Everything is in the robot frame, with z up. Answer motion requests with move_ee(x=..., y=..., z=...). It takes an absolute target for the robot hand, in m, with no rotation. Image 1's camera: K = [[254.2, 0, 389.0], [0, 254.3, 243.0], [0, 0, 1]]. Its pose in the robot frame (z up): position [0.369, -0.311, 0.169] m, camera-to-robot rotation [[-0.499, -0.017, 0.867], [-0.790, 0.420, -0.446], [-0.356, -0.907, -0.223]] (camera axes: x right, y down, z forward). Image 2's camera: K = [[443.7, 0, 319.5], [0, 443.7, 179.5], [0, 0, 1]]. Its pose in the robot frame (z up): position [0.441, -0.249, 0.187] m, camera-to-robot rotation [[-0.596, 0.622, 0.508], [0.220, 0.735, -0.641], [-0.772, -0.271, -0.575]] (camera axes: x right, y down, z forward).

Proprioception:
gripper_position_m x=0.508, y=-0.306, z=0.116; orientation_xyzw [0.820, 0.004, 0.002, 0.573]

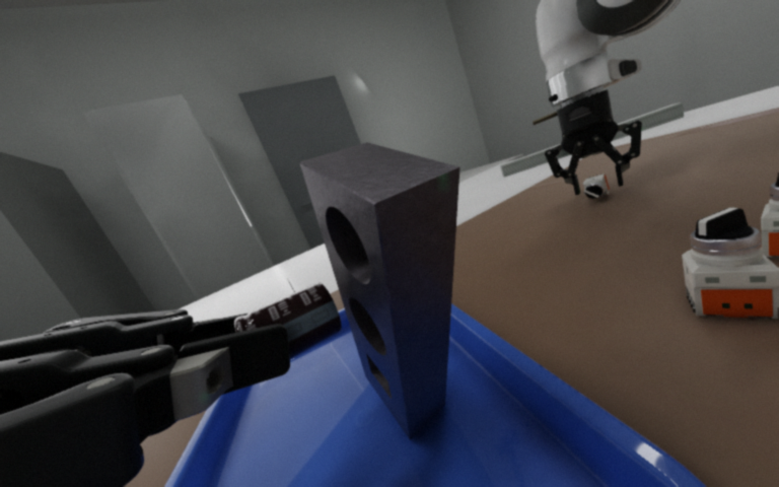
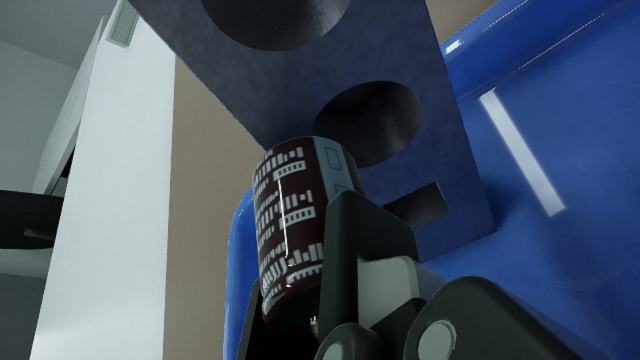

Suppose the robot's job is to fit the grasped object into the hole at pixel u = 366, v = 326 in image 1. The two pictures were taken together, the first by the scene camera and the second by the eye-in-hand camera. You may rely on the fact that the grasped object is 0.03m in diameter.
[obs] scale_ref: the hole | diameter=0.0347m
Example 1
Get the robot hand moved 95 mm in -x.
move_ee(x=0.413, y=-0.306, z=0.116)
